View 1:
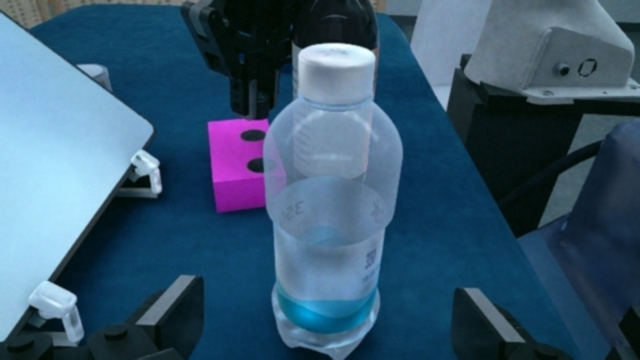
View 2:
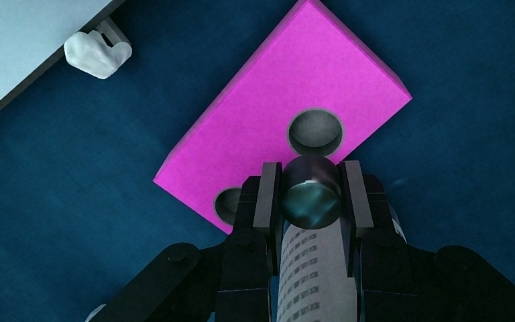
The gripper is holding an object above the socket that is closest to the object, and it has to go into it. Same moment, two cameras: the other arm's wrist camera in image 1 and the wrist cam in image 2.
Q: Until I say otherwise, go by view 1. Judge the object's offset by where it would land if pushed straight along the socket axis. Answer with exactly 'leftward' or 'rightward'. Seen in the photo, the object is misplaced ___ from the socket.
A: rightward
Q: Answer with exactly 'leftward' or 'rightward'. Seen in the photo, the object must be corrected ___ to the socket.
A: leftward
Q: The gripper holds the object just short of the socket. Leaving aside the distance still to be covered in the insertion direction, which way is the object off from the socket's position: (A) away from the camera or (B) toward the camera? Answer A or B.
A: B
